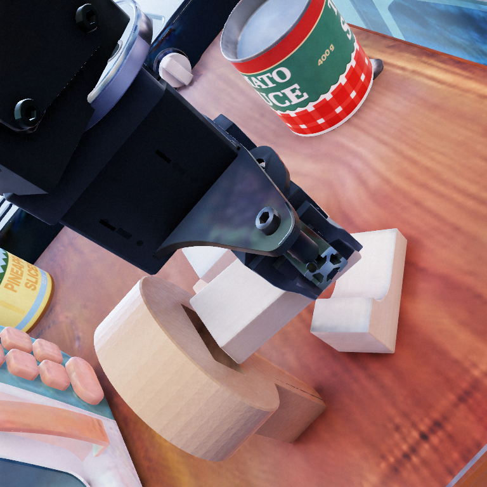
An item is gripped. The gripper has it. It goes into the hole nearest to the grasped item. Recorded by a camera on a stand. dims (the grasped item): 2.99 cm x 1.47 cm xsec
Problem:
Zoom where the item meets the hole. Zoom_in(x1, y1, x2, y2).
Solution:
zoom_in(130, 260, 280, 410)
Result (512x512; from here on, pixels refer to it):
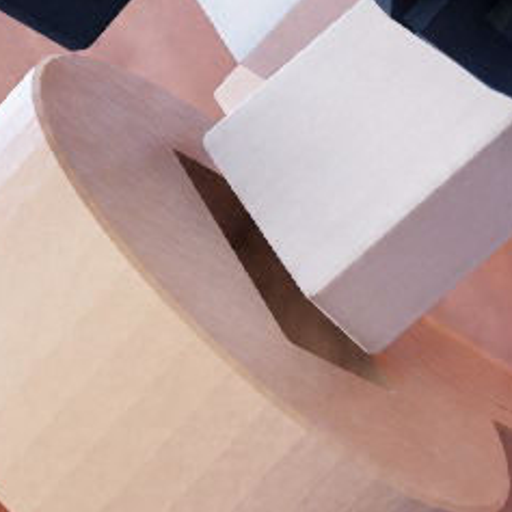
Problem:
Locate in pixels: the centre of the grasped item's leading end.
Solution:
[282, 246]
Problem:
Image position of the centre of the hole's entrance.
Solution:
[280, 267]
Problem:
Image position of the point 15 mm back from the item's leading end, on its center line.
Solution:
[384, 158]
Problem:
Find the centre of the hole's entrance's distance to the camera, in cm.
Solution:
20.9 cm
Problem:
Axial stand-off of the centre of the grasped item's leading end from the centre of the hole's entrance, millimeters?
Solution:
2.4 mm
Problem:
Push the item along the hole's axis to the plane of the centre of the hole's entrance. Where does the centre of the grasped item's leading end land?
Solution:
[268, 261]
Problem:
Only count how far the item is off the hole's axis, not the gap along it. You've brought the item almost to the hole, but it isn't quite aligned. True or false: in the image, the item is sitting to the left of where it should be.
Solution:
True
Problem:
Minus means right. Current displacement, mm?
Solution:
1.4 mm
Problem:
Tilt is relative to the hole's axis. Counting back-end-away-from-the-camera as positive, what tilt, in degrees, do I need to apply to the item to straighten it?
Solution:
-8.6 degrees
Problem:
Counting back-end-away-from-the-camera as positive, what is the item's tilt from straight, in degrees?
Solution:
8.6 degrees
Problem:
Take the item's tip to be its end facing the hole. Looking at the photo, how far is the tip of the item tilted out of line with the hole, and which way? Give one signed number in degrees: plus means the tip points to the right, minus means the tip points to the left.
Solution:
-6.1°
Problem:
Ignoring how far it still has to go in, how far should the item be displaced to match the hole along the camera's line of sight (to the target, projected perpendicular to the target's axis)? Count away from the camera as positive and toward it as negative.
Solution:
+1.9 mm
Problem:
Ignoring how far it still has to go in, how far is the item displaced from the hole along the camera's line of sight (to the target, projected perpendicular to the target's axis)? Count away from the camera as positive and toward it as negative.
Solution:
-1.9 mm
